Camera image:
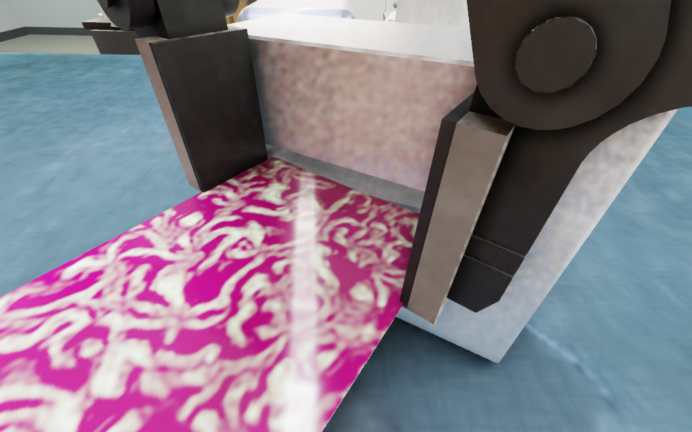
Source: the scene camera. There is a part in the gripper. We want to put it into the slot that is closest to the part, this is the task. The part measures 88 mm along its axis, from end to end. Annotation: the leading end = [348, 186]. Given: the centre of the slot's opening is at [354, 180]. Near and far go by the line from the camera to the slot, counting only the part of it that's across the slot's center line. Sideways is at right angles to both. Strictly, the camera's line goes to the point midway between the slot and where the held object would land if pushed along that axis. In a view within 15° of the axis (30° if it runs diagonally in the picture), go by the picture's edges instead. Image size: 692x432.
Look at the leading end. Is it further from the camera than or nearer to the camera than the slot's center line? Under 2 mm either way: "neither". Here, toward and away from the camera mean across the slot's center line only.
neither
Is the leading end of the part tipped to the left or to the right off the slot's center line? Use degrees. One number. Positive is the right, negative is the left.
5
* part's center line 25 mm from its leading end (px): [282, 240]
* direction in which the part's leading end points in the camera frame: [0.57, -0.52, 0.63]
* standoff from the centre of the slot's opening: 3.3 mm
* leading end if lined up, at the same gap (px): [348, 186]
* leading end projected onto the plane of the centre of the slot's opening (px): [354, 180]
